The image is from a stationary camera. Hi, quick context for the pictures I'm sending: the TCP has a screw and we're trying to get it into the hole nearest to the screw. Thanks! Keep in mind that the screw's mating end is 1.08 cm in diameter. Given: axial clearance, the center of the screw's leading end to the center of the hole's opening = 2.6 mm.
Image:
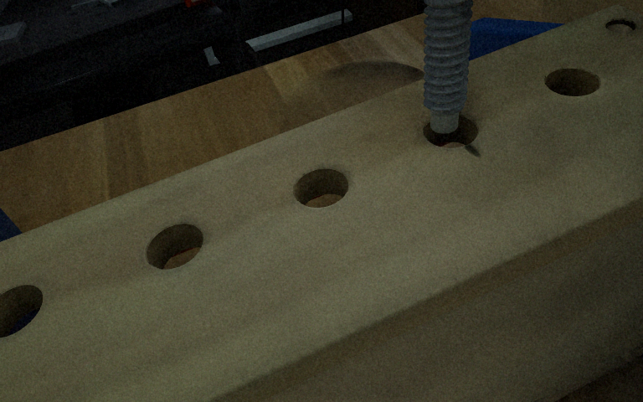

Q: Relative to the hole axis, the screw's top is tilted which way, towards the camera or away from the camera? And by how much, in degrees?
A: Away, 6°
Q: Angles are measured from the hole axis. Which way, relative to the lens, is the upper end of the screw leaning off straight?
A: Away from the lens
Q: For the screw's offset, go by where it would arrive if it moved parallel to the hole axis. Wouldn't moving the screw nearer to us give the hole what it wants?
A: No
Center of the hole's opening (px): [450, 130]
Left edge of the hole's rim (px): [424, 130]
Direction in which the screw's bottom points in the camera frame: [0.13, 0.75, 0.64]
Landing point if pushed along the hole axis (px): [443, 134]
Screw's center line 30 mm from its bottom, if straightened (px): [447, 24]
